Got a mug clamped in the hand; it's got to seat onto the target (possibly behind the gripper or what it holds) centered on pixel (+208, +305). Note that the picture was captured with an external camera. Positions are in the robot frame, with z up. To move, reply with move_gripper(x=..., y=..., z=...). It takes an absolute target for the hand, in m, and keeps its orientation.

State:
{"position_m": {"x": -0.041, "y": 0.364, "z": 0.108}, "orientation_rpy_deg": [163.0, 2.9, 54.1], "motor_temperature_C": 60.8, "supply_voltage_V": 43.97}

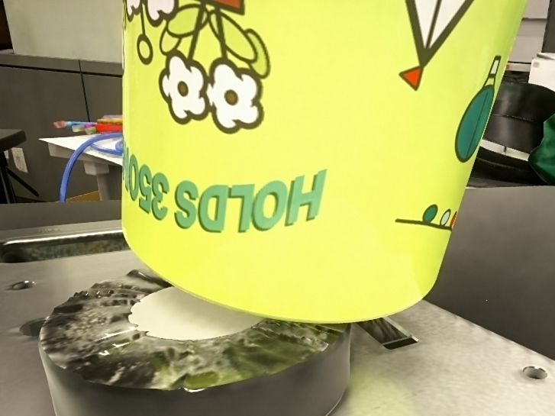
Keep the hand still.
move_gripper(x=-0.041, y=0.364, z=0.108)
